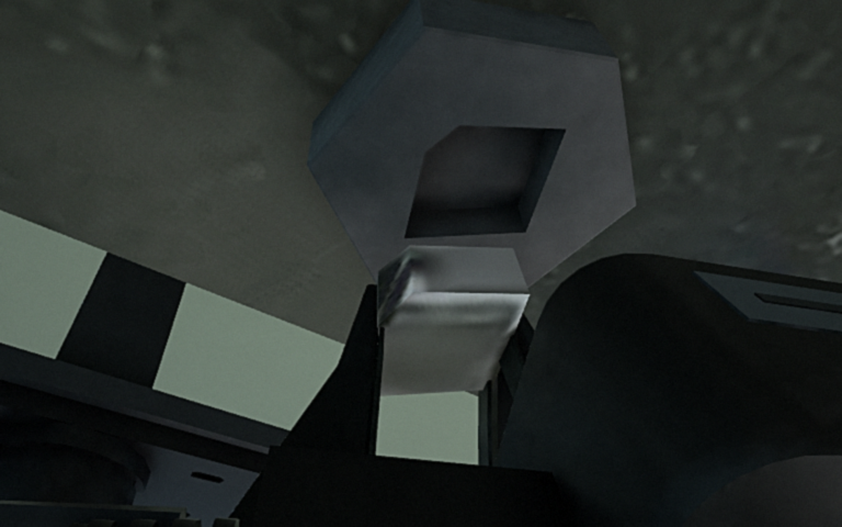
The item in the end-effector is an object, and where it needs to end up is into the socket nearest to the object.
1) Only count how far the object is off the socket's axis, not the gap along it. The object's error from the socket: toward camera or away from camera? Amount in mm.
Away from camera, 13.6 mm.
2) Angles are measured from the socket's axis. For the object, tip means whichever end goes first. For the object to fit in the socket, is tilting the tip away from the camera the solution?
No
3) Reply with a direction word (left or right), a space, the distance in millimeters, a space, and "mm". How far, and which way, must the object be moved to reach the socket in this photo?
right 17.3 mm
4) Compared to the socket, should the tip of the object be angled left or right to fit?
Right.
